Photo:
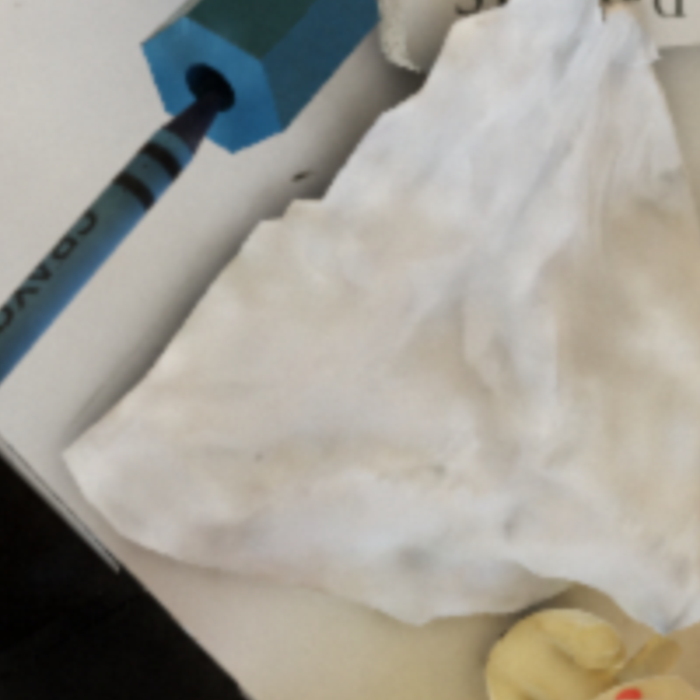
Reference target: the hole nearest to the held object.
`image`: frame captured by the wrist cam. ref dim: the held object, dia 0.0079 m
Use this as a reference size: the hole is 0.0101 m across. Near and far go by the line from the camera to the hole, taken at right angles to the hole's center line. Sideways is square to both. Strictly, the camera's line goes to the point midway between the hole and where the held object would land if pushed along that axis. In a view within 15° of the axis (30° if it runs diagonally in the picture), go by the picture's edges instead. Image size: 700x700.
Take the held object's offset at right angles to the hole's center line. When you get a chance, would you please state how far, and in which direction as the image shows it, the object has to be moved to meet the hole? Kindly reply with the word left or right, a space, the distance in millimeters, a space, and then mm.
left 1.9 mm

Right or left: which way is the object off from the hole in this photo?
It's off to the right.

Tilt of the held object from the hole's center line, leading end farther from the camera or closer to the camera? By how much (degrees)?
closer, 9 deg

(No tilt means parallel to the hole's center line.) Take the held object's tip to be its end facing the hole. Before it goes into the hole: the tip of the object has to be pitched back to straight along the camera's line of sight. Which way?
Away from the lens

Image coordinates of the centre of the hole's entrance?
(209, 87)

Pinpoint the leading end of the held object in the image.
(216, 97)

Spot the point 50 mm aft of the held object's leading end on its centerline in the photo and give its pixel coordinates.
(30, 310)

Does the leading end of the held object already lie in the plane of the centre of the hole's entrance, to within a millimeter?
yes

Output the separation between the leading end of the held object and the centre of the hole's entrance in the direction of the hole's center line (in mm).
0.4 mm

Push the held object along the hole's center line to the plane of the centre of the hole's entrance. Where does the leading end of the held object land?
(217, 95)

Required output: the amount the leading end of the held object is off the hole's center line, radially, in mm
1.9 mm
